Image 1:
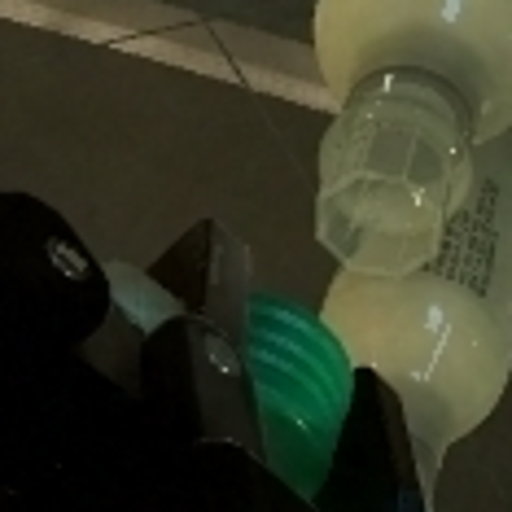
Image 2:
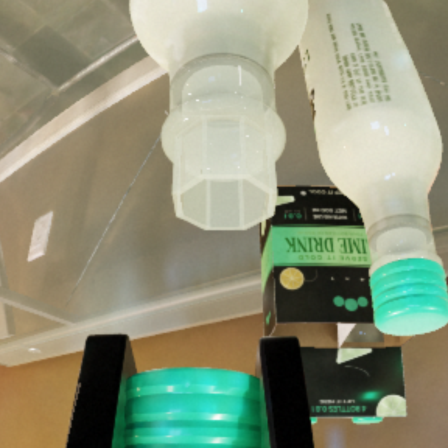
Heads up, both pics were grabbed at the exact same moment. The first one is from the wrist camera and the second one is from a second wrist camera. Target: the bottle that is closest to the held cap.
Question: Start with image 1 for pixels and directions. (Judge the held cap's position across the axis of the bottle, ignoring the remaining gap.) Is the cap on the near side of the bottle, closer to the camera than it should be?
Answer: No
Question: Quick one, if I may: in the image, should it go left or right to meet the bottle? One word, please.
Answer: right
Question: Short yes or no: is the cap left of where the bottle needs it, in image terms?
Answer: Yes
